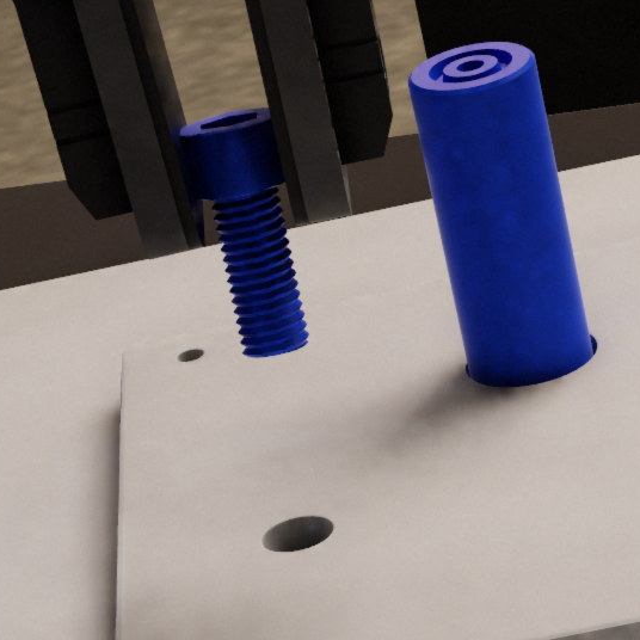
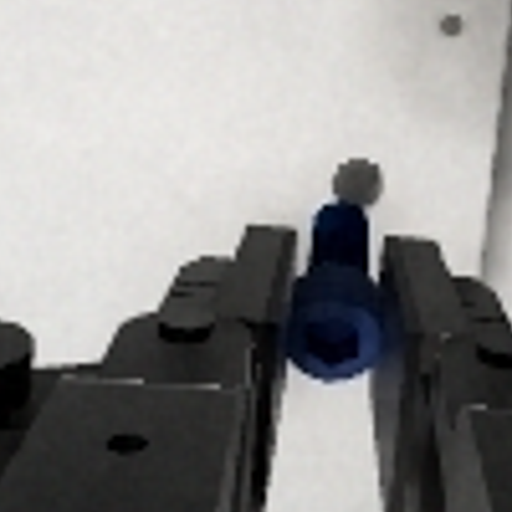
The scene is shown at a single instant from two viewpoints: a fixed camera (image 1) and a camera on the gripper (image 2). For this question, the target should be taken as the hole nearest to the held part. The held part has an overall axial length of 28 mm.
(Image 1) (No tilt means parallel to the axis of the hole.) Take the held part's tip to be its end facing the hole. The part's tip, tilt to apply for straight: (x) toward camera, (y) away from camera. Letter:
y
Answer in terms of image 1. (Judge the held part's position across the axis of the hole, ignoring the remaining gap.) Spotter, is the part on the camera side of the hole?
Yes
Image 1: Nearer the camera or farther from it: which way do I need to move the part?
Farther from it.
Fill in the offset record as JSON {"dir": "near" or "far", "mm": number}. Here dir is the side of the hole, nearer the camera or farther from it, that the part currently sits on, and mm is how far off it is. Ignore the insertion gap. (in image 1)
{"dir": "near", "mm": 2.7}
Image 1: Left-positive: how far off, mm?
-2.7 mm
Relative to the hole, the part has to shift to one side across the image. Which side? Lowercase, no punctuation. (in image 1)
left
